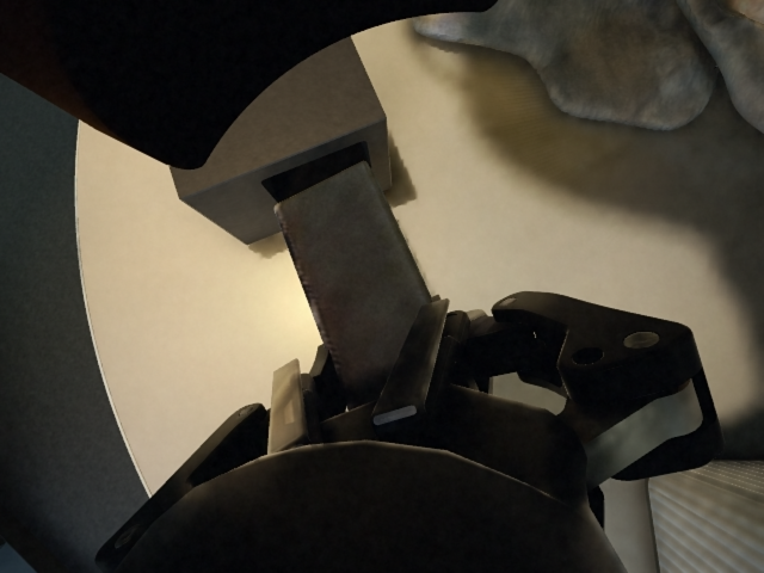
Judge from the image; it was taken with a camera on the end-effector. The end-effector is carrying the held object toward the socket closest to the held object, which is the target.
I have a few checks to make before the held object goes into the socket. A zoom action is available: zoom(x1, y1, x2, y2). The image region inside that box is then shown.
zoom(70, 0, 450, 380)
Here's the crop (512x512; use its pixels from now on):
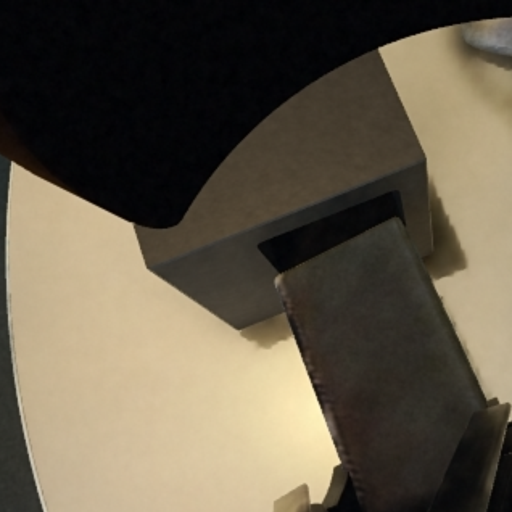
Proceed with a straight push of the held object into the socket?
No. Tilt the held object's back end 4° to the far side, pivoting on its leading end. Turn it 9° clockwise, as seen from its back end. Then slide it straight in.
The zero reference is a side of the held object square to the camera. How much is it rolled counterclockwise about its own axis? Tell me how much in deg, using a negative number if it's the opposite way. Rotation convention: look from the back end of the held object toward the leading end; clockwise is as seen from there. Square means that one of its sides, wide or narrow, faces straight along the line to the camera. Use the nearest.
10
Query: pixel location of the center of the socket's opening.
[336, 236]
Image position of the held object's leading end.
[346, 260]
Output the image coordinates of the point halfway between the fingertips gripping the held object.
[430, 452]
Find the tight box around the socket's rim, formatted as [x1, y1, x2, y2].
[254, 187, 406, 278]
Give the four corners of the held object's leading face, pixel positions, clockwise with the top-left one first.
[271, 276], [396, 211], [414, 245], [304, 301]
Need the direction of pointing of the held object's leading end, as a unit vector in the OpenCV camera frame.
[-0.38, -0.89, 0.25]
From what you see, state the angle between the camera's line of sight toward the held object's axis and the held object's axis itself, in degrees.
60°
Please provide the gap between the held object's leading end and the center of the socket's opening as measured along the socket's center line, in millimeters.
10.4 mm
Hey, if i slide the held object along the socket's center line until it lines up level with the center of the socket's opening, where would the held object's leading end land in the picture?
[337, 236]
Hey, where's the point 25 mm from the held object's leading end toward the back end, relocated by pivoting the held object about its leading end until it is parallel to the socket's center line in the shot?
[370, 319]
